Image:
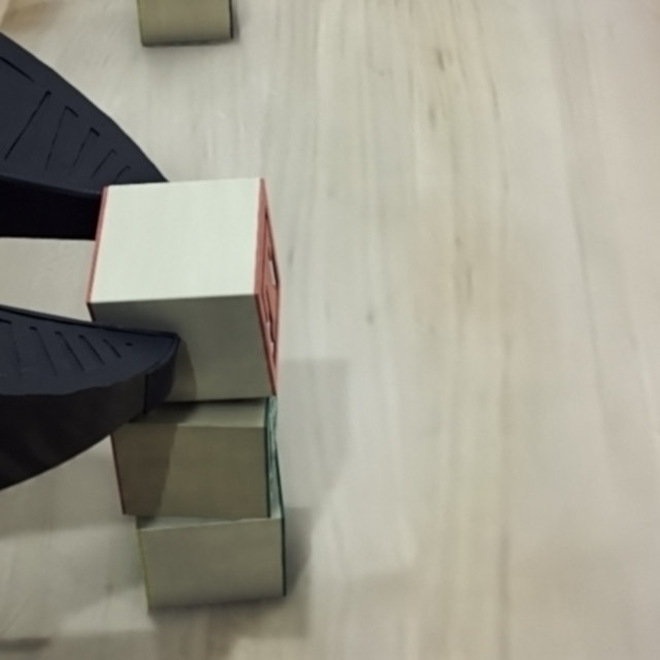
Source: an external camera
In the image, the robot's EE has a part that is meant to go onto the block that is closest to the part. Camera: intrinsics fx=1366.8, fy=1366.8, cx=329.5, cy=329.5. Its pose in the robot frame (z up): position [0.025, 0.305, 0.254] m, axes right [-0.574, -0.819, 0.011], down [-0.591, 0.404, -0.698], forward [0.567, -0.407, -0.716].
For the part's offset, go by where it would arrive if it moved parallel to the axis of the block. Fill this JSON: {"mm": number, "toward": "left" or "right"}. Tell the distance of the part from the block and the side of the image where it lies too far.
{"mm": 1.9, "toward": "right"}

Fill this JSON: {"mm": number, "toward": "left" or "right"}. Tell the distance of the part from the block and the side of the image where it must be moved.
{"mm": 1.9, "toward": "left"}

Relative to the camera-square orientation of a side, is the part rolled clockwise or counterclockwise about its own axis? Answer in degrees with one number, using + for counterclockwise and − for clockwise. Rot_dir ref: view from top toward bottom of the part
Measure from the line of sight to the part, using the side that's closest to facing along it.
-13.7

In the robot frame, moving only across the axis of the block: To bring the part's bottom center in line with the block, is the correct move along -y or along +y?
+y

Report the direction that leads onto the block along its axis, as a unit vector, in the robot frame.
[0.00, 0.00, -1.00]

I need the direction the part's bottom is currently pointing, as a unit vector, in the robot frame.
[0.00, -0.11, -0.99]

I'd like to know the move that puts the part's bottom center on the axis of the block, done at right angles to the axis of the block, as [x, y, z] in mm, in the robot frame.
[-2.4, 3.4, 0.0]

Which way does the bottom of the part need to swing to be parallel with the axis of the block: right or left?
left

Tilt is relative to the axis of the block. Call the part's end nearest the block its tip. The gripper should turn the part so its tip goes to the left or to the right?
So the tip goes to the left.

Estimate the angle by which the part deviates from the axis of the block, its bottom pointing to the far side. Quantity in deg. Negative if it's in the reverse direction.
3.1

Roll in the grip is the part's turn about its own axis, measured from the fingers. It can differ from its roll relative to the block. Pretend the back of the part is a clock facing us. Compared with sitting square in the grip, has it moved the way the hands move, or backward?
It has moved the way the hands move, 4.4°.

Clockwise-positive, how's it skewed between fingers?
+4.4°

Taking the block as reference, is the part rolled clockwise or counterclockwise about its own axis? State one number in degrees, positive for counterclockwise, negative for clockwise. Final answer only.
0.9

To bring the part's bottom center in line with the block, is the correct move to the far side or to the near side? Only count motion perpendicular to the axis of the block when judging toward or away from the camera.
near side

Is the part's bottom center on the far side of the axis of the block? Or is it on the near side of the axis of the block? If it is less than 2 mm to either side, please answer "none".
far side
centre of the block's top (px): [194, 367]
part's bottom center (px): [202, 341]
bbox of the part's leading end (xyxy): [118, 282, 281, 404]
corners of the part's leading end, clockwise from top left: [133, 290], [281, 282], [276, 397], [118, 404]
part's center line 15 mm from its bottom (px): [190, 290]
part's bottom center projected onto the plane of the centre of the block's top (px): [203, 352]
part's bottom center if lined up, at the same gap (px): [193, 356]
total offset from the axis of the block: 4.2 mm
